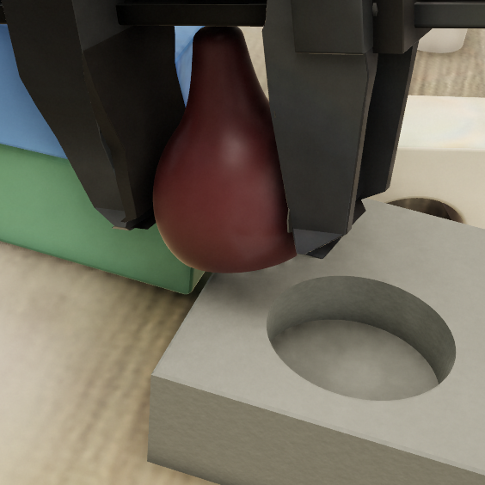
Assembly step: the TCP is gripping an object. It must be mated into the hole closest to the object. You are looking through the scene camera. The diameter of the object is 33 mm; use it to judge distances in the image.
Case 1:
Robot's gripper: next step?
Swing the object's top 14° right and 7° towards the camera, pivoting on its lower end. Shift the object 26.8 mm right and 7.8 mm towards the camera. Then guide it straight in.
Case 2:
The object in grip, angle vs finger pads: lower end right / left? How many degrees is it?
0°
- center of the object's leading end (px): (243, 241)
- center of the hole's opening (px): (361, 333)
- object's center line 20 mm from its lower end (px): (230, 142)
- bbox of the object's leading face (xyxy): [170, 211, 316, 275]
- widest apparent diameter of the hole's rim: 193 px
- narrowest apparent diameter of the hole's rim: 119 px
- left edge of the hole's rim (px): (267, 315)
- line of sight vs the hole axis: 52°
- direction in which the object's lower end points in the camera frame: [0.11, 0.80, 0.59]
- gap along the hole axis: 11.3 mm
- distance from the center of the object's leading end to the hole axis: 27.9 mm
